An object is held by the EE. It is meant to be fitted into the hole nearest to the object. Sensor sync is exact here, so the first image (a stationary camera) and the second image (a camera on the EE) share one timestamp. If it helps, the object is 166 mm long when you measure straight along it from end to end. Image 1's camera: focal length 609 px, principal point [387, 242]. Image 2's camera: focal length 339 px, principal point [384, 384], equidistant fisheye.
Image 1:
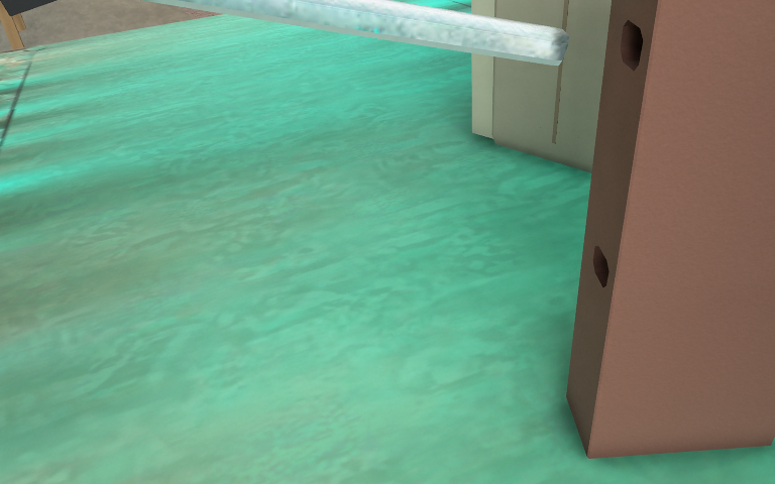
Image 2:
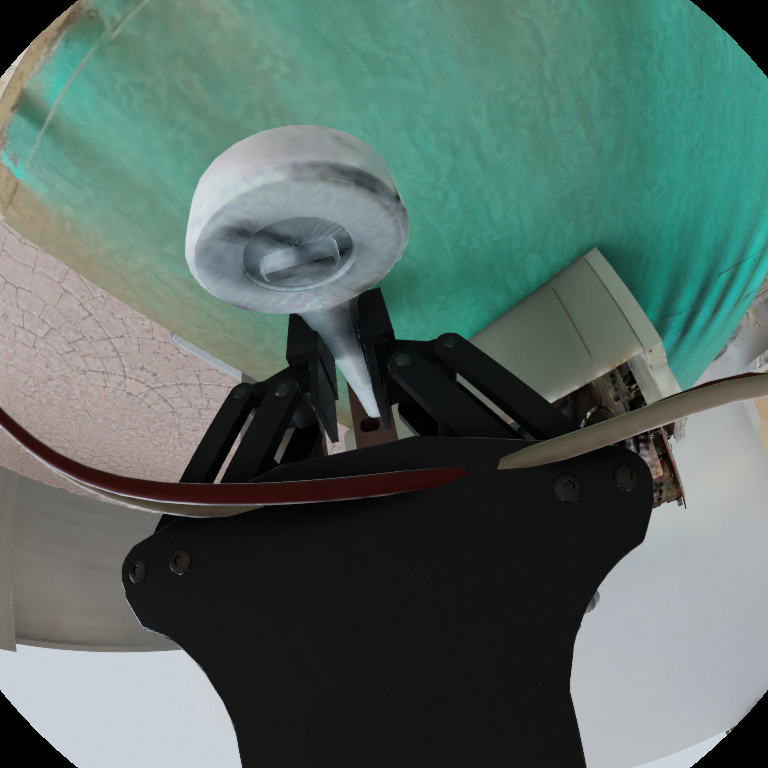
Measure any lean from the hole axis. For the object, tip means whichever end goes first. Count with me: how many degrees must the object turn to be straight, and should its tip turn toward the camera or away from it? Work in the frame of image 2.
14.3 degrees, toward the camera.
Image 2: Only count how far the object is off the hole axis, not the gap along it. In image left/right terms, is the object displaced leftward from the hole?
No
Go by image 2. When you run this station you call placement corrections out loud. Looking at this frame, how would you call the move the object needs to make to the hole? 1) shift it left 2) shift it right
1
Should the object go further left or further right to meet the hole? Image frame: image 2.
left
